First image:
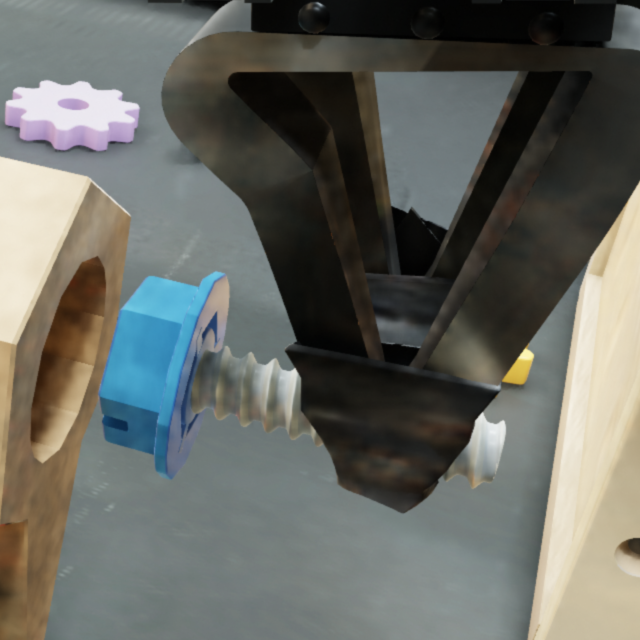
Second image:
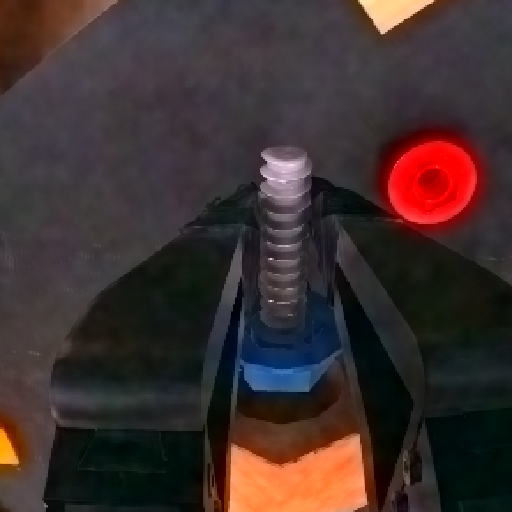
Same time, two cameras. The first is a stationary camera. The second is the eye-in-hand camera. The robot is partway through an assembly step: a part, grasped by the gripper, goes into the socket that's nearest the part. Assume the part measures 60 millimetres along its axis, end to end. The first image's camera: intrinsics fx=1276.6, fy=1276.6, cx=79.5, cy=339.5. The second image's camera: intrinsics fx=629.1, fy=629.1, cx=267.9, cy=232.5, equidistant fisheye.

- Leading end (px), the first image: (123, 357)
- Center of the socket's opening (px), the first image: (70, 359)
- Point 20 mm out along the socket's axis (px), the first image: (185, 390)
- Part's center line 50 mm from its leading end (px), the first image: (431, 437)
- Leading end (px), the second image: (281, 361)
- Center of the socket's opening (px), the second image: (281, 377)
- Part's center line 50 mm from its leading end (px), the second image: (285, 193)
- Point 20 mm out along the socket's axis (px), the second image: (282, 322)
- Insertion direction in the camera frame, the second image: [0.00, 0.86, 0.50]
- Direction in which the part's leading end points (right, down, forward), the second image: [-0.01, 0.86, 0.51]
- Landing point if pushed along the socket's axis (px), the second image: (281, 385)
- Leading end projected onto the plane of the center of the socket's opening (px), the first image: (72, 343)
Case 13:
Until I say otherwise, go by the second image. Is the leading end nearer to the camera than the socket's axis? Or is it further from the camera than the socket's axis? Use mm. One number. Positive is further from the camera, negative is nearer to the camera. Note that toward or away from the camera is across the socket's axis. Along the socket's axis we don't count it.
-3.0
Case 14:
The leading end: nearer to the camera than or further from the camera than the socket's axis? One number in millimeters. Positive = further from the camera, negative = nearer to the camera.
-3.0
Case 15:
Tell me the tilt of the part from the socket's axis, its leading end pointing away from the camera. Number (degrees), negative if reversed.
0
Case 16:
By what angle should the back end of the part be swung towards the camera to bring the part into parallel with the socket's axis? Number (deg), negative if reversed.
0
